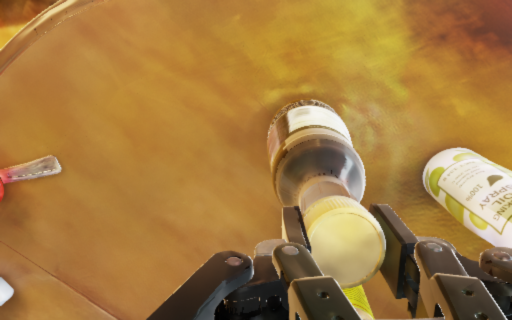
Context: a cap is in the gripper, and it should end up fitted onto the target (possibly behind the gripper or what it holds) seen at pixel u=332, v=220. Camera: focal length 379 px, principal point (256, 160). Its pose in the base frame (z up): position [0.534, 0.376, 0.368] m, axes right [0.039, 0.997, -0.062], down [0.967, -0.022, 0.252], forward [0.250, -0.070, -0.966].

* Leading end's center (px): (335, 233)
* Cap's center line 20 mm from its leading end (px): (345, 249)
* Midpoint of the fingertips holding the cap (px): (332, 224)
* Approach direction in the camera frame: [0.06, -0.25, 0.97]
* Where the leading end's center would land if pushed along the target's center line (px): (332, 226)

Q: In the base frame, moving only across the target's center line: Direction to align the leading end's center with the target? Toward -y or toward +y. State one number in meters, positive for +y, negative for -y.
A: -0.0004

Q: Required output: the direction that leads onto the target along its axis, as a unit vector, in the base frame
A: [0.00, 0.00, -1.00]

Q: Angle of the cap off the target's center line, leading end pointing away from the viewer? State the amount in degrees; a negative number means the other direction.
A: 7

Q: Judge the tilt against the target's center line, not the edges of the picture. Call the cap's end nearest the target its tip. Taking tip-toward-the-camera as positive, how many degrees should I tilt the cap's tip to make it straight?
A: 7 degrees

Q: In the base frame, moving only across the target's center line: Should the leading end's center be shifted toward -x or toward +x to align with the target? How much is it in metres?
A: -x, 0.0029 m

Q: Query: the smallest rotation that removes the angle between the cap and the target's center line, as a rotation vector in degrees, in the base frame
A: [3, 8, 0]

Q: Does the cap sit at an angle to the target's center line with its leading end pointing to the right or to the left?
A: Left

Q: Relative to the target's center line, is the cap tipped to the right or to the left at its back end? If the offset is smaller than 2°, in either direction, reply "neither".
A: Right

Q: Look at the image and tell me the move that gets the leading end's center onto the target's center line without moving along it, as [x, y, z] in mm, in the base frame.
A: [-2.9, -0.4, 0.0]

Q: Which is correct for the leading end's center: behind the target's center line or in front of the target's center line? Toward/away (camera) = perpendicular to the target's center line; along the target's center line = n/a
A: Behind

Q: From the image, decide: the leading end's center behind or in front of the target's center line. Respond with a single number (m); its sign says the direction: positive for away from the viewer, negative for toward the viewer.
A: 0.0029
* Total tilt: 9°
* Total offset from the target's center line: 0.0030 m
